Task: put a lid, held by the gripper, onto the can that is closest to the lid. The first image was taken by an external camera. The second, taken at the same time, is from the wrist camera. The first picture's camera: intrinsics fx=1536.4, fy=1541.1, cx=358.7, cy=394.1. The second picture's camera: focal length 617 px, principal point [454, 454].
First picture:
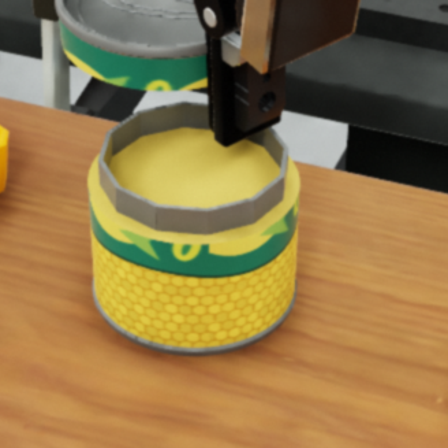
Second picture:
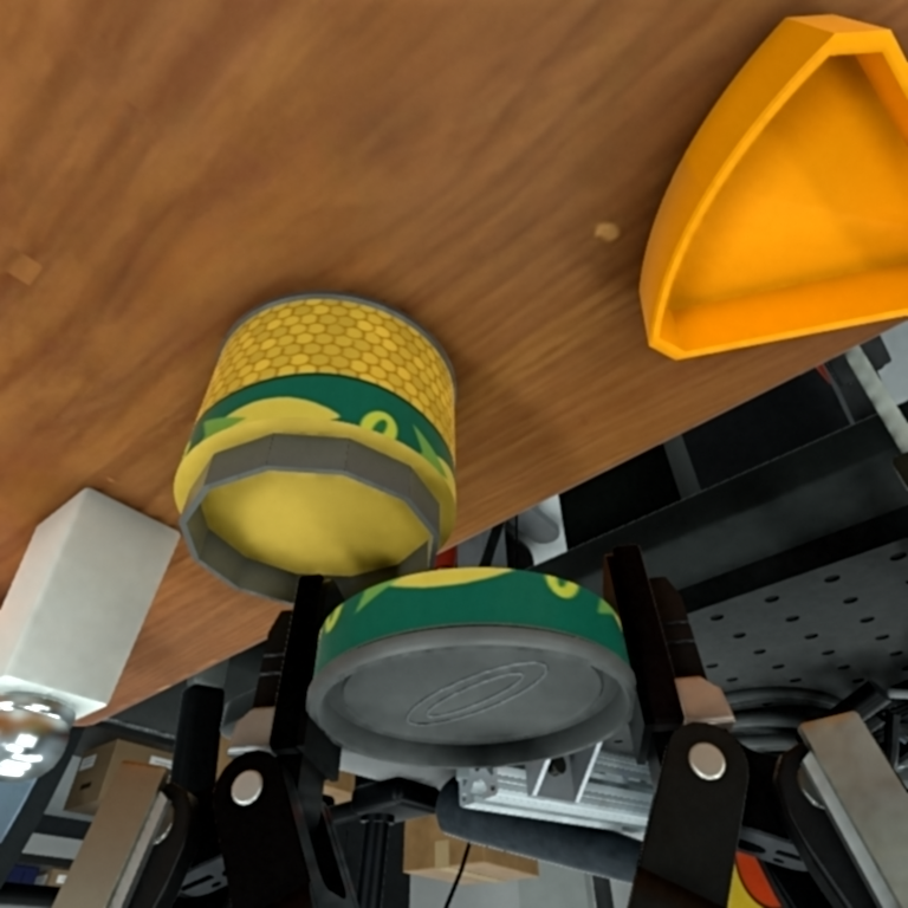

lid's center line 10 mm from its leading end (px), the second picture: [472, 697]
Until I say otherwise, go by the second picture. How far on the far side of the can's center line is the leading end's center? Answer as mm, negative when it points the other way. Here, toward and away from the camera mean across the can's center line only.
6
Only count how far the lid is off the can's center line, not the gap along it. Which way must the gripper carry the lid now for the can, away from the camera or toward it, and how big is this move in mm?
Toward the camera, 6 mm.
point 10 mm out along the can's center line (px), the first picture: [194, 125]
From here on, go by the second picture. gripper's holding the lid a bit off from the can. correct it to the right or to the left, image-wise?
to the left
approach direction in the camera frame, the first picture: [-0.07, 0.73, 0.68]
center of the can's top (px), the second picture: [313, 547]
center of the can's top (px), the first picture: [194, 153]
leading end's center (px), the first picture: [166, 33]
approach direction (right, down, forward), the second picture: [-0.01, -0.75, 0.67]
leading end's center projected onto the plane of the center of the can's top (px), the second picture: [467, 569]
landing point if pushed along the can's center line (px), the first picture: [167, 89]
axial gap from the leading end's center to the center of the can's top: 19 mm
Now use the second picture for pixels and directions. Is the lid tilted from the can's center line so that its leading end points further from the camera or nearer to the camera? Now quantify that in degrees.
further, 1°
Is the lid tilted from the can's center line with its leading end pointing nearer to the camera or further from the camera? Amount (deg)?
further, 1°
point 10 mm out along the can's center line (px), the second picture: [307, 588]
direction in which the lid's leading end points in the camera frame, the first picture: [-0.04, 0.72, 0.69]
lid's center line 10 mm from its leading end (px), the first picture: [165, 3]
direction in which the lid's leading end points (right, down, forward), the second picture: [-0.02, -0.73, 0.68]
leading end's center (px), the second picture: [470, 649]
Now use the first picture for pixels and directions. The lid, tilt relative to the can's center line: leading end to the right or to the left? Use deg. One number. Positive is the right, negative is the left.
1
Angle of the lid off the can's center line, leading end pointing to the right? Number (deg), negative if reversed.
1
